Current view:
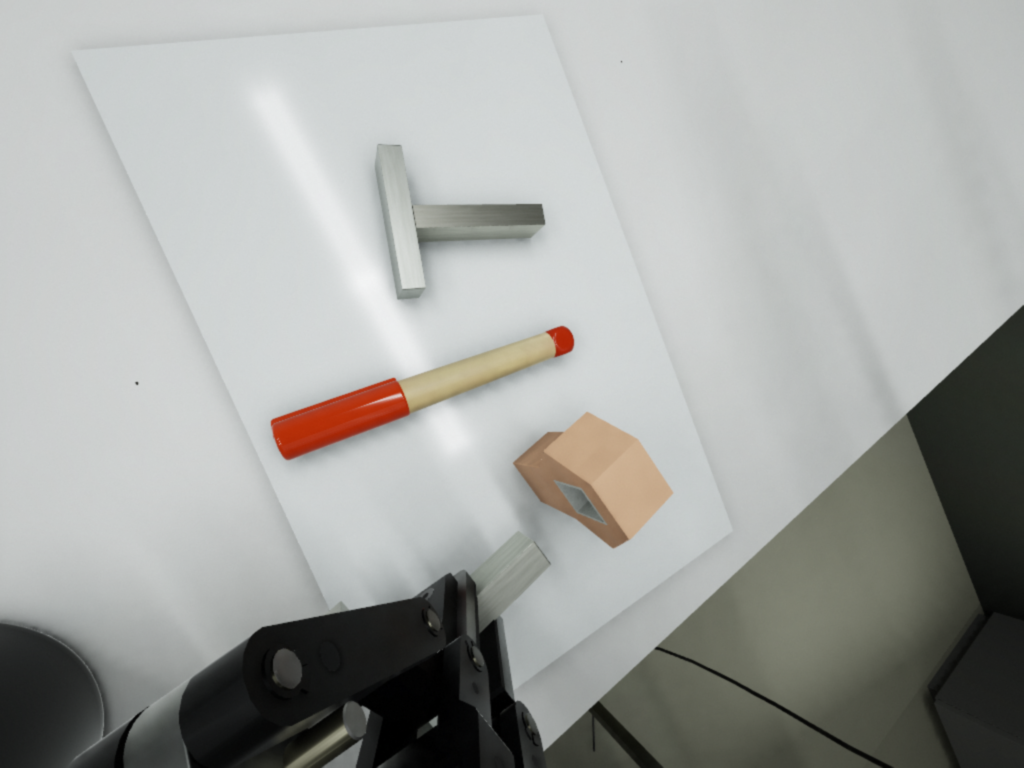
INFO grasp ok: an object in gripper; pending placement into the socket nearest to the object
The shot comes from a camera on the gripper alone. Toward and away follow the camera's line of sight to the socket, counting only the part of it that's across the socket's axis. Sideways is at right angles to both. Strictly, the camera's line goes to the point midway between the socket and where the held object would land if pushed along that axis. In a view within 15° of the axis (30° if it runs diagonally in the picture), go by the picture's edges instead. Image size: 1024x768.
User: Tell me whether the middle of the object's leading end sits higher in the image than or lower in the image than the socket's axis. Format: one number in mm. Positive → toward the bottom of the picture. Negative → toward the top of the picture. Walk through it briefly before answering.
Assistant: Leading end at [534, 546], socket at [579, 501]
Gap along the axis ≈ 22.6 mm
Pushed straight in, it lands at [577, 504]
Its miss has a component of 1.0 px toward the bottom of the picture
Scale that way ≈ 2.77 px/mm
Offset = 1.0 / 2.77 = 0.4 mm
So: 0.4

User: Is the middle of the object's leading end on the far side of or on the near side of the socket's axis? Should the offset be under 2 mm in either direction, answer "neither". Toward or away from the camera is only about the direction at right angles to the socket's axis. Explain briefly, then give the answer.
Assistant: Leading end at [534, 546], socket at [579, 501]
Gap along the axis ≈ 22.6 mm
Pushed straight in, it lands at [577, 504]
Its miss has a component of 3.4 px to the far side
Scale that way ≈ 0.72 px/mm
Offset = 3.4 / 0.72 = 4.7 mm
So: Far side

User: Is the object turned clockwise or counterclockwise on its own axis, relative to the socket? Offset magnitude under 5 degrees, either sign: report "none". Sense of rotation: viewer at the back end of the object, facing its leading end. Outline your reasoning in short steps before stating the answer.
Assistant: Across its leading end, its midline runs from [526, 535] to [542, 557]
Matched to the socket, that would run from [526, 535] to [542, 557]
So it's rolled about 0°
So: none

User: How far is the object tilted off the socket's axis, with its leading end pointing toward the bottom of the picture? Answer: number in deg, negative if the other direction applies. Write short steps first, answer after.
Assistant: Leading end at [534, 546]
20 mm back along its center line: [492, 586]
If it were straight, that would be at [492, 587]
The difference has a component of 0.6 px toward the top of the picture
At about 3.0 px/mm, that's 0.6 / 3.0 = 0.2 mm
Its back end leans asin(0.2 / 20) = 1° that way, so its leading end points toward the bottom of the picture
So: 1
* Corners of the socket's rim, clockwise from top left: [556, 482], [581, 490], [603, 522], [577, 511]
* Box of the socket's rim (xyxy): [556, 482, 603, 522]
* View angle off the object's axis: 82 degrees
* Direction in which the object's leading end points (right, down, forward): [0.75, -0.58, 0.32]
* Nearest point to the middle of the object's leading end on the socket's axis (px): [535, 544]
